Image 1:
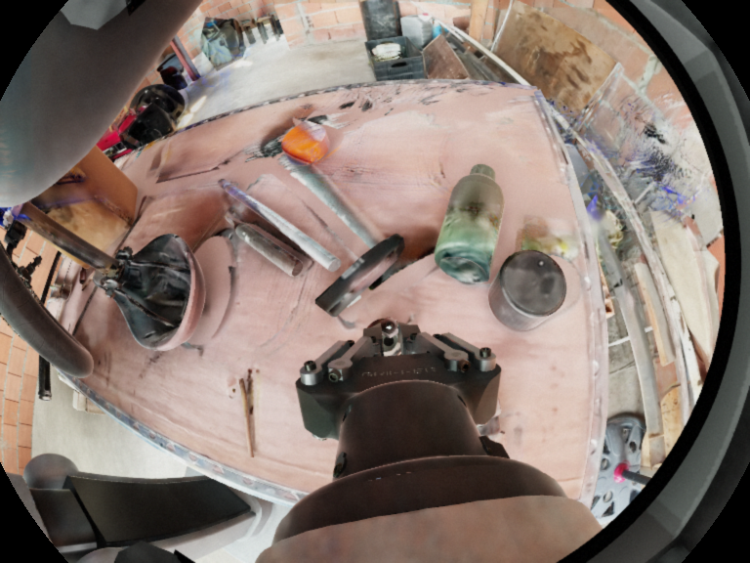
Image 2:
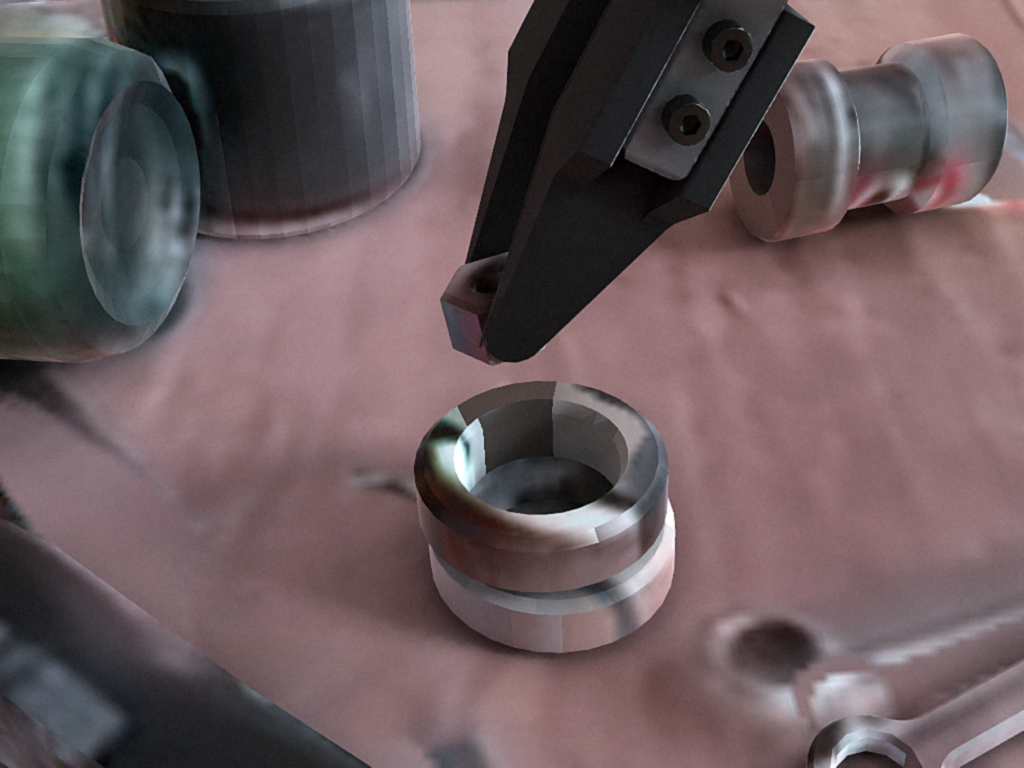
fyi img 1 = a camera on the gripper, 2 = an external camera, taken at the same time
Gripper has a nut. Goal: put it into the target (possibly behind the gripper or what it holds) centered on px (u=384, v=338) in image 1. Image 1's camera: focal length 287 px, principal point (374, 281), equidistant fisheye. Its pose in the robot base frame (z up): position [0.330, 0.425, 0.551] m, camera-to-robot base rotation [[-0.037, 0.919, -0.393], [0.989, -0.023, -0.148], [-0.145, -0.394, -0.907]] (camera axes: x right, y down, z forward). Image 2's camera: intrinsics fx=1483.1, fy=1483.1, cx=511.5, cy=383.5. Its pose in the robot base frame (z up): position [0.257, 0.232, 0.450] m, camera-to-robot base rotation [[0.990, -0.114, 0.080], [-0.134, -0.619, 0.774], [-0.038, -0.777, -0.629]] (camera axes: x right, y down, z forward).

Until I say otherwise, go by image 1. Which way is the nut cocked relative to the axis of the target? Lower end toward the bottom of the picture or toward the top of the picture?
down

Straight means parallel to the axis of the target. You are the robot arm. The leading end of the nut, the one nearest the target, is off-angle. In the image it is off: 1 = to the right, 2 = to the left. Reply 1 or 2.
2

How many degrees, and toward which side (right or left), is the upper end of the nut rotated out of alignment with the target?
5.7° to the right

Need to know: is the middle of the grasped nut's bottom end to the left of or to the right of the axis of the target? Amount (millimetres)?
6 mm right
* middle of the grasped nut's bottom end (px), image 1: (389, 329)
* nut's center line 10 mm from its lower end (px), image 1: (389, 325)
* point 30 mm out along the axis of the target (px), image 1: (379, 330)
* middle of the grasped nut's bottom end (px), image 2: (507, 337)
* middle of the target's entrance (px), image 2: (540, 454)
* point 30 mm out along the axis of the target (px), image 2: (534, 289)
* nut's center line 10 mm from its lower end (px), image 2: (493, 278)
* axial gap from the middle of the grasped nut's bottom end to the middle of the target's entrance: 18 mm
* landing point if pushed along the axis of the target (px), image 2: (512, 431)
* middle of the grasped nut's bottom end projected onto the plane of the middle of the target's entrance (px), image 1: (391, 334)
